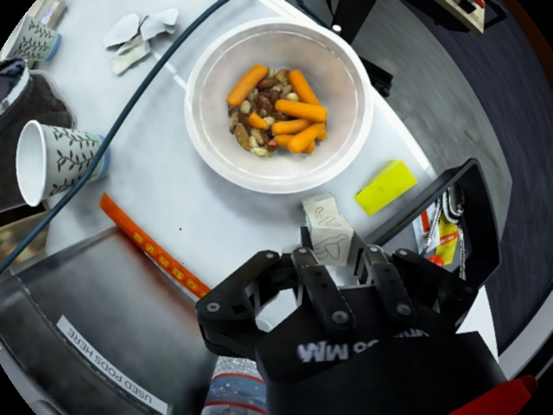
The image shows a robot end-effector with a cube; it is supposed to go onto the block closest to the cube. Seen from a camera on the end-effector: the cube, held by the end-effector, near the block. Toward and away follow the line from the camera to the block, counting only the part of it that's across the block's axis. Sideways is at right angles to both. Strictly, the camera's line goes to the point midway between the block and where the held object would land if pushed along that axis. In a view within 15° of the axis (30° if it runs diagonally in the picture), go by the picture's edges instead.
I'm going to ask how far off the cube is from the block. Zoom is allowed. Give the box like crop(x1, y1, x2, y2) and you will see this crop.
crop(260, 170, 360, 270)
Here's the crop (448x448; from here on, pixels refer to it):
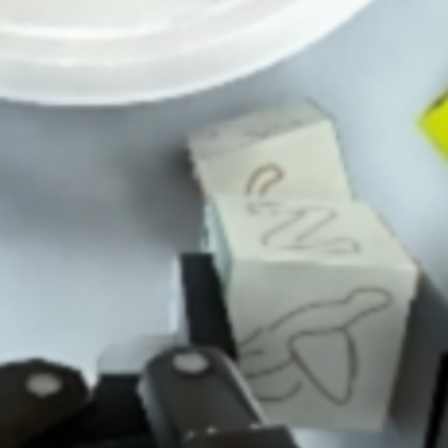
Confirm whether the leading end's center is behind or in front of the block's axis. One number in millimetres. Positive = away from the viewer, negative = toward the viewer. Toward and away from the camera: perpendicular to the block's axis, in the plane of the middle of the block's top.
3.2
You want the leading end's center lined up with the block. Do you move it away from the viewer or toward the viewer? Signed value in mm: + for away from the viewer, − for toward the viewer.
-3.2
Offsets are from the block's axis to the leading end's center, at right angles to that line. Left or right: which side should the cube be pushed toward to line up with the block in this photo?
right
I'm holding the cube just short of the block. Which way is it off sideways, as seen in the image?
Left.
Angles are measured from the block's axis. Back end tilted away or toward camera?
away
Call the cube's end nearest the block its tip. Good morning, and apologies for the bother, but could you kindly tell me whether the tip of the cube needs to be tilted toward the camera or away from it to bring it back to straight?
Away
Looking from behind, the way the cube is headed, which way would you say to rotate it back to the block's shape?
Counterclockwise.
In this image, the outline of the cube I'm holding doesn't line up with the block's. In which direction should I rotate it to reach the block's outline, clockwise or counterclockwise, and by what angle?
Counterclockwise, 22°.
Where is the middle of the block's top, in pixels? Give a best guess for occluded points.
(282,207)
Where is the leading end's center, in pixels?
(280,274)
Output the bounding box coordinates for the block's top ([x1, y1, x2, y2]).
[191, 116, 368, 294]
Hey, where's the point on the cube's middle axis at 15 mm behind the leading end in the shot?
(295,310)
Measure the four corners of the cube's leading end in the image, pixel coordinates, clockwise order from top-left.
(208,191), (372,204), (345,350), (189,342)
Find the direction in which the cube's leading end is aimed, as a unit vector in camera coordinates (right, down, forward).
[0.02, -0.30, 0.95]
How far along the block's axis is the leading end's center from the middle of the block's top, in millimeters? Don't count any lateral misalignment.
Unclear at this size: probably 11 to 32 mm. A closer look would settle it.
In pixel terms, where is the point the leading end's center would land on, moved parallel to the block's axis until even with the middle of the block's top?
(261,236)
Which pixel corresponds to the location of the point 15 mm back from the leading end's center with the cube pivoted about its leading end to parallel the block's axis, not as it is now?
(294,303)
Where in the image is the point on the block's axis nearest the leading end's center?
(304,242)
